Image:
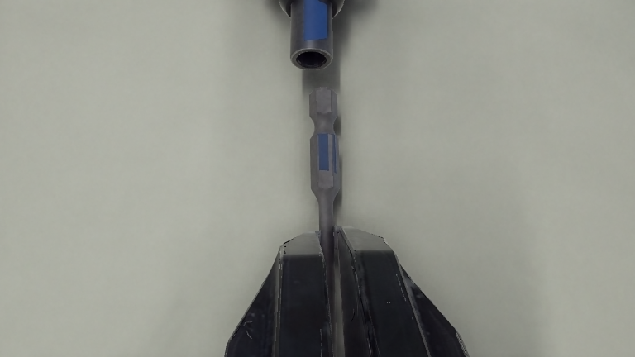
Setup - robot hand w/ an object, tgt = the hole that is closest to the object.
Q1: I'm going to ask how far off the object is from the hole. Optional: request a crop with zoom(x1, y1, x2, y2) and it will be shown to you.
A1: zoom(200, 0, 430, 230)
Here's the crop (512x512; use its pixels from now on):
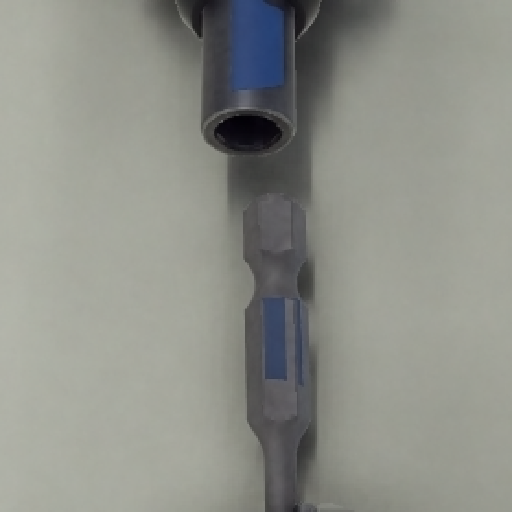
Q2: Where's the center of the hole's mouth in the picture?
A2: (248,134)
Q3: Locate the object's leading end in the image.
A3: (273,202)
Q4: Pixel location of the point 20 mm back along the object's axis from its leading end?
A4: (278,373)
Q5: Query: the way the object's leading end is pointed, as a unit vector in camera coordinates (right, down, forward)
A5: [-0.02, -0.98, 0.21]
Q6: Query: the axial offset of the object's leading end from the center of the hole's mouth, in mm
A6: 5
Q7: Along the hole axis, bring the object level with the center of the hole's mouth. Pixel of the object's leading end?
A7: (273,166)
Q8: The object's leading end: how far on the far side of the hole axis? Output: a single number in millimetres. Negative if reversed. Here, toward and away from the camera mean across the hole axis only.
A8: 7
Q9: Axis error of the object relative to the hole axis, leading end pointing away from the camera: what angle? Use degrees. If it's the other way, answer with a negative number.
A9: -4.4
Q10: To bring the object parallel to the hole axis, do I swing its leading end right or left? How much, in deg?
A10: 1.1° right
